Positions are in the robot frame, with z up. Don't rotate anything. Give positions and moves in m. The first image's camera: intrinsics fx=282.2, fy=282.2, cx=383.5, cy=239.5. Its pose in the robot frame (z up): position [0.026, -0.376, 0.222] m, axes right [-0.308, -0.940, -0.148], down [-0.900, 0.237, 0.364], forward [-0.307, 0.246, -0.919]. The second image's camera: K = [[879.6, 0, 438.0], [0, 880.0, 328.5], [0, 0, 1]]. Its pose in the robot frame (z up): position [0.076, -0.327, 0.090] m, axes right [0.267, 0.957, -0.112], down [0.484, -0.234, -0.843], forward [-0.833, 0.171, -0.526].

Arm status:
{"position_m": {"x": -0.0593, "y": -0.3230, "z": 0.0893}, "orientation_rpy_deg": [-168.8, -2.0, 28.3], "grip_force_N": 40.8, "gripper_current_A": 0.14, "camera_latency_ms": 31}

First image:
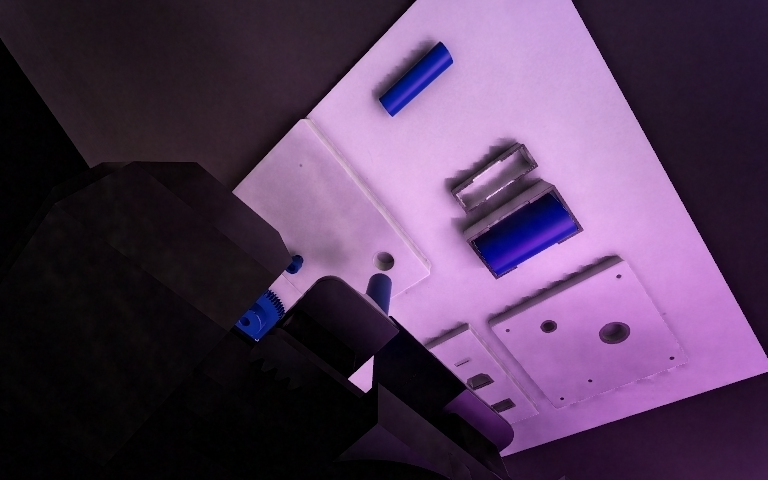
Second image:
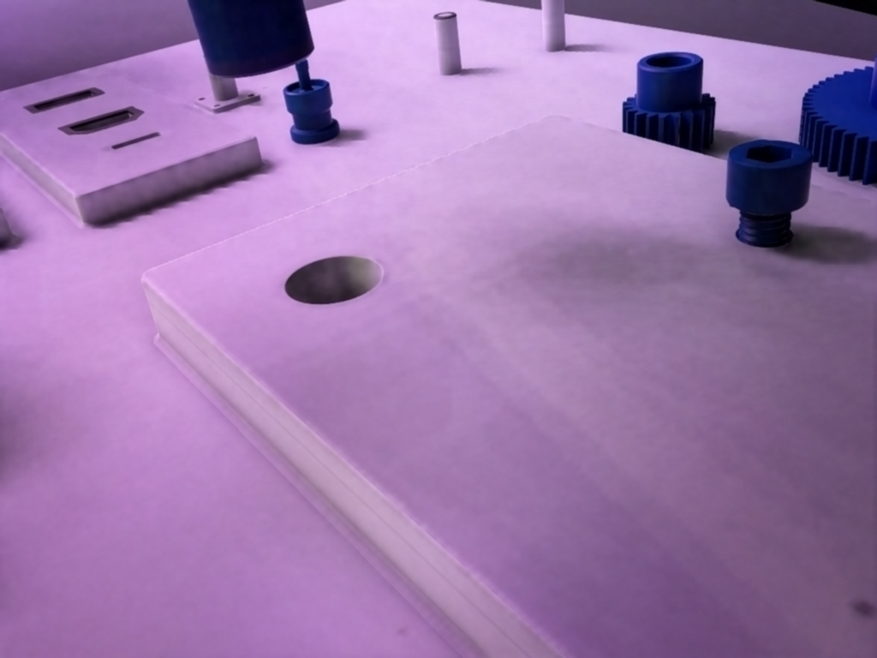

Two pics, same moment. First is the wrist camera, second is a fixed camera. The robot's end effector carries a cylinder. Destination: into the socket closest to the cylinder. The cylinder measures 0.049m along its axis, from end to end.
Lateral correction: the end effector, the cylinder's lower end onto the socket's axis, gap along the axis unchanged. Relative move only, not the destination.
{"x": -0.0012, "y": 0.0041, "z": 0.0000}
